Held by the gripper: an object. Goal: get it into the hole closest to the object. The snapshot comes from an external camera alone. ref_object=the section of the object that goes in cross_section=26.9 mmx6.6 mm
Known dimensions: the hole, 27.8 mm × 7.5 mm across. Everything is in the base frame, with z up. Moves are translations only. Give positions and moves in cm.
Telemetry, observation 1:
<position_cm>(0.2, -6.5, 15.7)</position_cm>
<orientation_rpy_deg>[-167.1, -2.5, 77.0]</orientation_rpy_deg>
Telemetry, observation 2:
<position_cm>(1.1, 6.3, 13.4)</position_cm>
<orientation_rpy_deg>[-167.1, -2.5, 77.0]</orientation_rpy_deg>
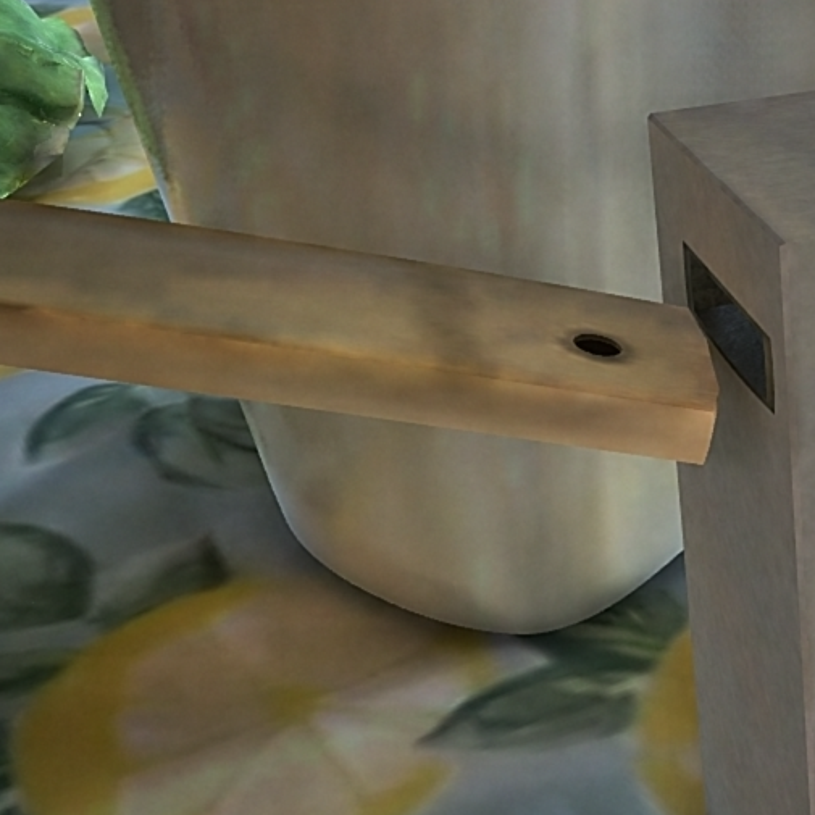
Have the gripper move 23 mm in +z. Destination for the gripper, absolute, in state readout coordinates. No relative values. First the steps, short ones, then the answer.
Now at (1.1, 6.3, 13.4)
Move by (0.0, 0.0, 2.3)
x: 1.1 + 0.0 = 1.1
y: 6.3 + 0.0 = 6.3
z: 13.4 + 2.3 = 15.7
Answer: (1.1, 6.3, 15.7)

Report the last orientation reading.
[-167.1, -2.5, 77.0]
